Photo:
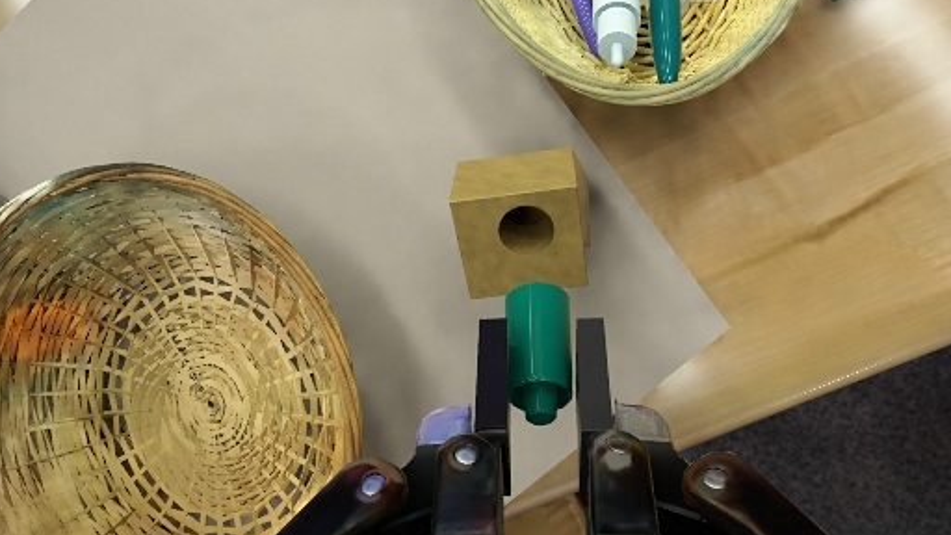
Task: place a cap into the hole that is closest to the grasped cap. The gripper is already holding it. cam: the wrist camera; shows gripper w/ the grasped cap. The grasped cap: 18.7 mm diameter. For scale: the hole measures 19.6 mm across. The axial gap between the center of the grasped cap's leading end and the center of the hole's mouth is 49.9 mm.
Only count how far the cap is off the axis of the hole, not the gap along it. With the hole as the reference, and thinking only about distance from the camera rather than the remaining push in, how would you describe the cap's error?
Closer to the camera than the target

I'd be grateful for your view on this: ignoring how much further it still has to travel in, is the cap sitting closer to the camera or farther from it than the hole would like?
closer

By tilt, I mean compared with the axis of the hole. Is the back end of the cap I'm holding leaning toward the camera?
No.

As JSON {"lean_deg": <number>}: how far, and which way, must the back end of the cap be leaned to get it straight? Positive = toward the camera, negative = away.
{"lean_deg": 17}

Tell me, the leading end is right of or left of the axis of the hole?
Right

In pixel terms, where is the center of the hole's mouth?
[526, 230]

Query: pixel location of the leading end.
[537, 303]

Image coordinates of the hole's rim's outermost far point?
[526, 254]

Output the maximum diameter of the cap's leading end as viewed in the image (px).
66 px

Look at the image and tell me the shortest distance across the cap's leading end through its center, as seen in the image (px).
41 px

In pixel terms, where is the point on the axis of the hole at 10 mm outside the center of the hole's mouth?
[526, 245]

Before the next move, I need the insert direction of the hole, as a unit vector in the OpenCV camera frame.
[-0.01, -0.50, 0.87]

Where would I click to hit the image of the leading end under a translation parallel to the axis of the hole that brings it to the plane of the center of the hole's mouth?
[535, 220]
